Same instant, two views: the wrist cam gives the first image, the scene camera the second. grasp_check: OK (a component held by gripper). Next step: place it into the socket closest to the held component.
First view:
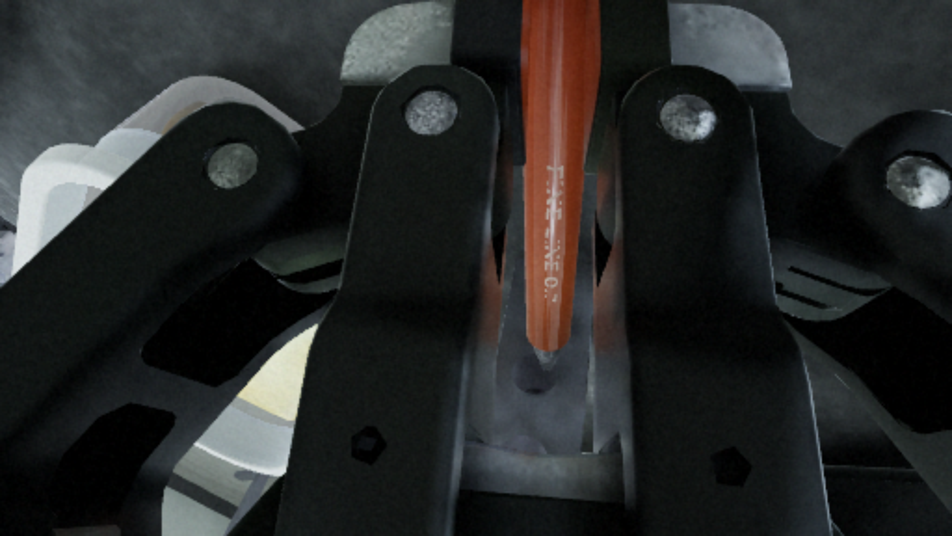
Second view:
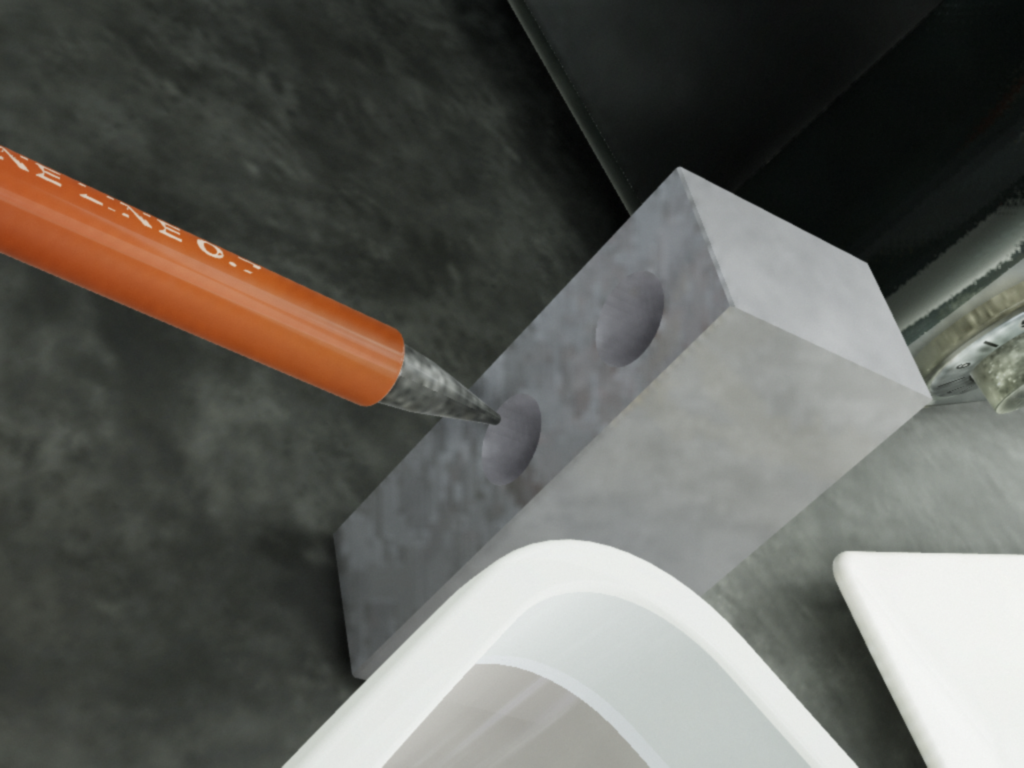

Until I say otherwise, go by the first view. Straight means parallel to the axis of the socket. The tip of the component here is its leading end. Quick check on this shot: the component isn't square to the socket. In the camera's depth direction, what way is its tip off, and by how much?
Away from the camera, 3°

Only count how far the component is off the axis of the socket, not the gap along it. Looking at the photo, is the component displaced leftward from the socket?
No

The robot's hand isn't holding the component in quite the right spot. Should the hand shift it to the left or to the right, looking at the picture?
It should shift it to the left.
